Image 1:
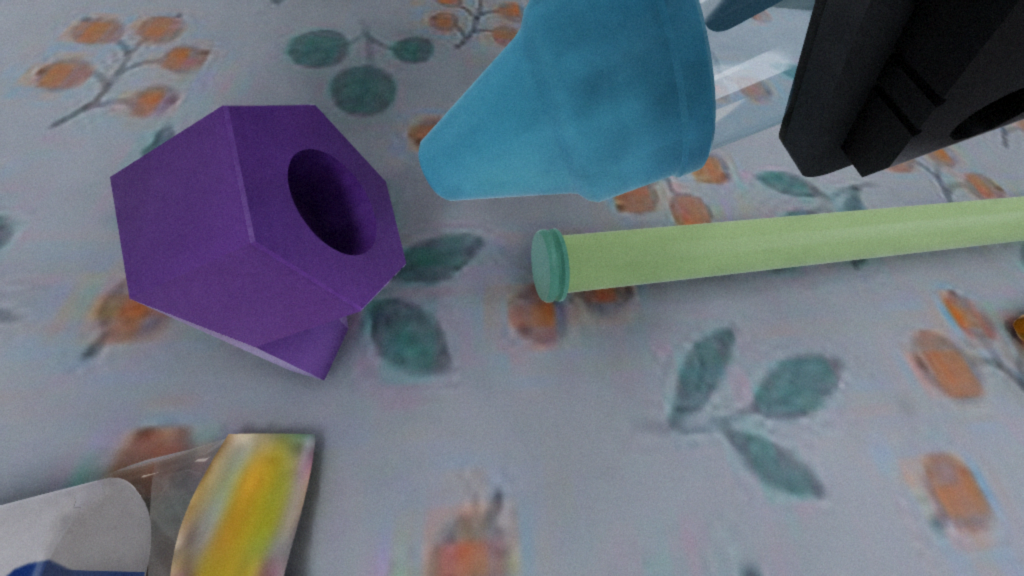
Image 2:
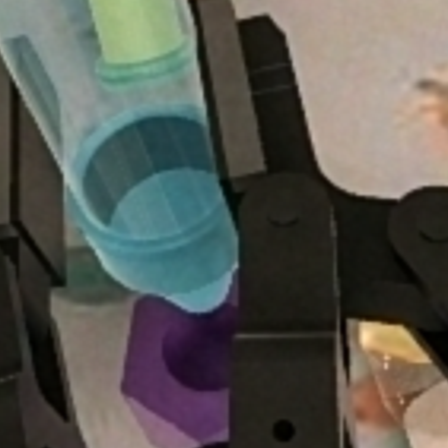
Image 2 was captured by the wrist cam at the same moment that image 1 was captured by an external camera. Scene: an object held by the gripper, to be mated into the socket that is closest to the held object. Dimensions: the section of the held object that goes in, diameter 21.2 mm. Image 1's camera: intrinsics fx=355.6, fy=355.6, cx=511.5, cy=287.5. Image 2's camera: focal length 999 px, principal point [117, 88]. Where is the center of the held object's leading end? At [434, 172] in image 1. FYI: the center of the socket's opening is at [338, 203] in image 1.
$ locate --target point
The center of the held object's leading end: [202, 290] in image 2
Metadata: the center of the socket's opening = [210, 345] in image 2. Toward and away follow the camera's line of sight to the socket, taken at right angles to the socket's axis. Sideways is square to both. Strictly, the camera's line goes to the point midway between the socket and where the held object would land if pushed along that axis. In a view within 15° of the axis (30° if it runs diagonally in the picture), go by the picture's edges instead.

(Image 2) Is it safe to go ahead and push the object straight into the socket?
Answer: No. Shift the object 2.6 mm left. Then slide it straight in.
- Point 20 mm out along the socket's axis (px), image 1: [420, 165]
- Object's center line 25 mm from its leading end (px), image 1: [562, 112]
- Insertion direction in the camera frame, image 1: [-0.91, 0.29, 0.28]
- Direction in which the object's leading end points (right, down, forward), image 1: [-0.91, 0.30, 0.29]
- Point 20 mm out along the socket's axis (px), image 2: [192, 300]
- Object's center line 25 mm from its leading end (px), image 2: [175, 224]
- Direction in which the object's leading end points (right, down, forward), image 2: [0.26, 0.65, 0.71]
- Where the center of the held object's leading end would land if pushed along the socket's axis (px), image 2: [221, 341]
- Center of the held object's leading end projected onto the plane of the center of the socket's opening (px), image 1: [339, 214]
